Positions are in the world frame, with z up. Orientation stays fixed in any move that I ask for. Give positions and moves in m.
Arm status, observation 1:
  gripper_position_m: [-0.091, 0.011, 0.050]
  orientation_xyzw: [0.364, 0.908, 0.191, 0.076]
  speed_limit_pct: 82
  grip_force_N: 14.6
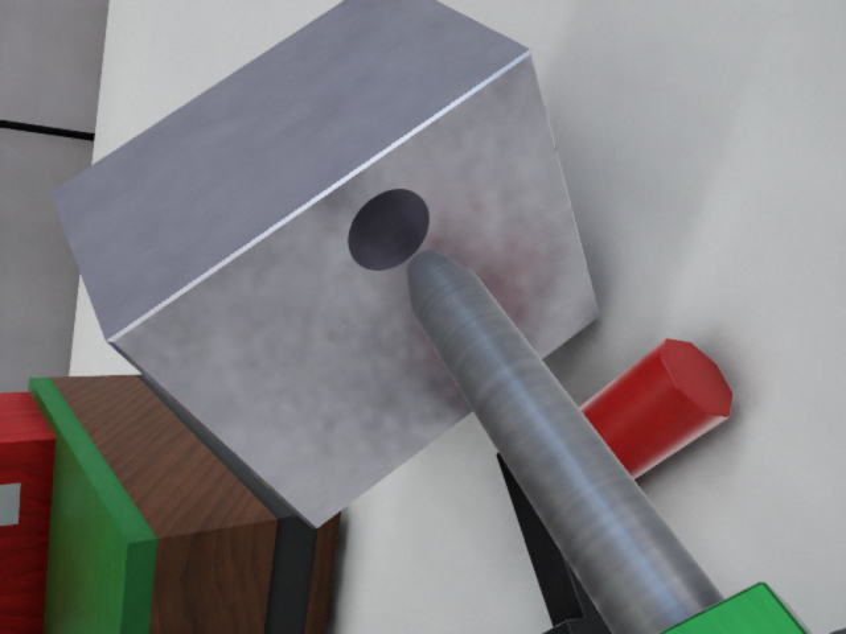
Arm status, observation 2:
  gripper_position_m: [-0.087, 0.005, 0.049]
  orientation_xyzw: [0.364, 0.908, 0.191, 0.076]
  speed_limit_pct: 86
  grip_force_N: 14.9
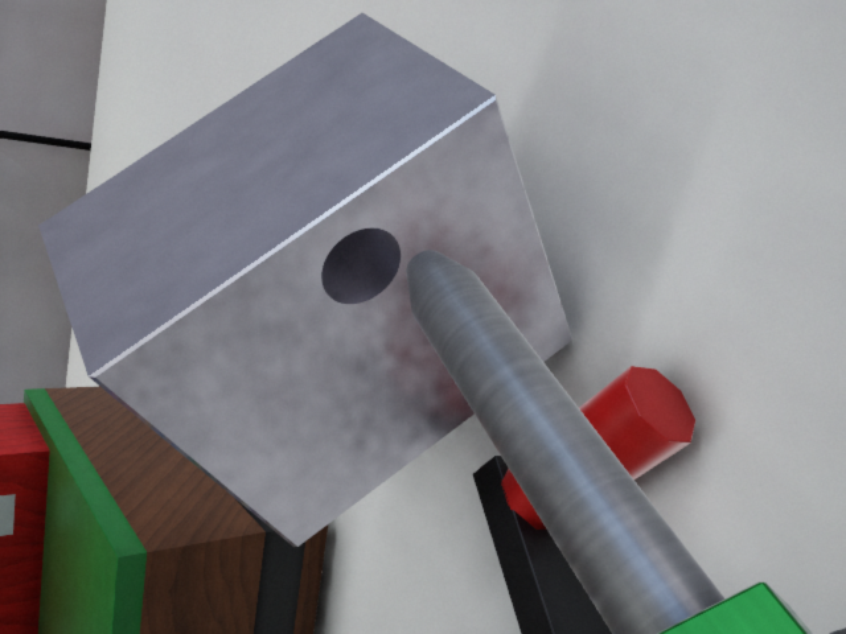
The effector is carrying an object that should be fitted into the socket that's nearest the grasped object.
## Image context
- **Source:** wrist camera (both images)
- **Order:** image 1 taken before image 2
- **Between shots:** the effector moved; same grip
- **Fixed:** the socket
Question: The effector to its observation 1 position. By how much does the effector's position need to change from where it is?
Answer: [-0.004, 0.006, 0.001]

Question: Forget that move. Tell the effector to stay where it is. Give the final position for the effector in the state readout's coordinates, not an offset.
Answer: [-0.087, 0.005, 0.049]
